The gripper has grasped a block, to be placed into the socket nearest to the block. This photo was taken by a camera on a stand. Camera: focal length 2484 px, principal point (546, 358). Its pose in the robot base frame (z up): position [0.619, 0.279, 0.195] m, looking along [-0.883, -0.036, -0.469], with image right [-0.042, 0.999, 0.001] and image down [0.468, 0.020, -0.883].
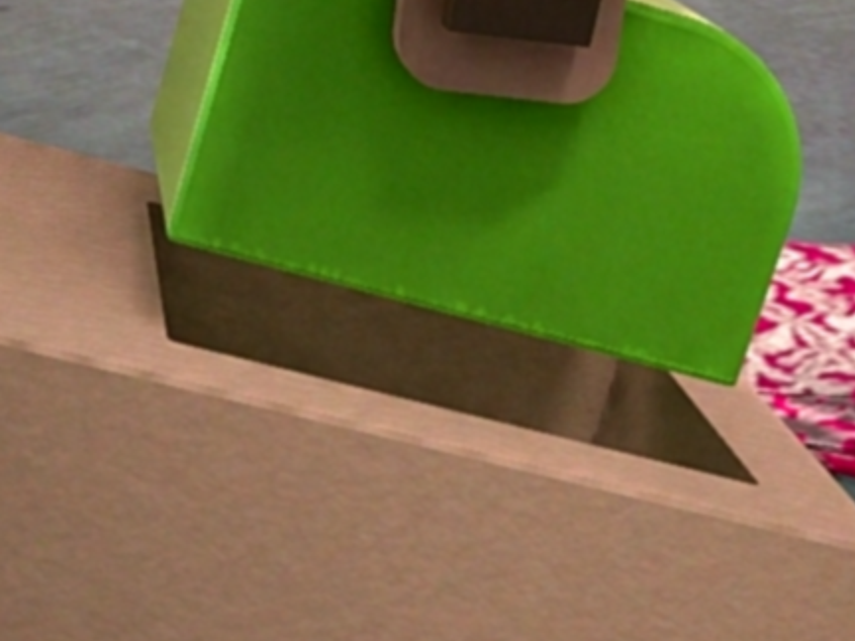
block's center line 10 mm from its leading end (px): (446, 167)
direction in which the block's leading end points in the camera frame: [-0.30, 0.93, 0.22]
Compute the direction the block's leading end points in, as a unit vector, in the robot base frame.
[0.25, -0.29, -0.92]
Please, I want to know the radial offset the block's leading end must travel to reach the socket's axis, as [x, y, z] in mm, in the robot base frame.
[-0.2, 3.8, -1.2]
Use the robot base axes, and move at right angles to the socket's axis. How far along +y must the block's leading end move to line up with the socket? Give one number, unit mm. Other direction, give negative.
4
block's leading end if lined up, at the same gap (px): (454, 258)
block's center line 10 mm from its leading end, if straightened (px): (445, 167)
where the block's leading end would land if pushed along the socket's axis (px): (398, 323)
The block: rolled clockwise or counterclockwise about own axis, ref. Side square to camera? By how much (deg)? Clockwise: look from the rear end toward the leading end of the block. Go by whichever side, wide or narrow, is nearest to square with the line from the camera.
11 degrees counterclockwise
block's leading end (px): (421, 249)
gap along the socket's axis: 9 mm
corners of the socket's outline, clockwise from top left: (146, 200), (633, 327), (762, 487), (167, 340)
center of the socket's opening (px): (431, 332)
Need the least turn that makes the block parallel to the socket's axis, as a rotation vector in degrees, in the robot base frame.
[0, 0, 0]
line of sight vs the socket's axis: 77 degrees
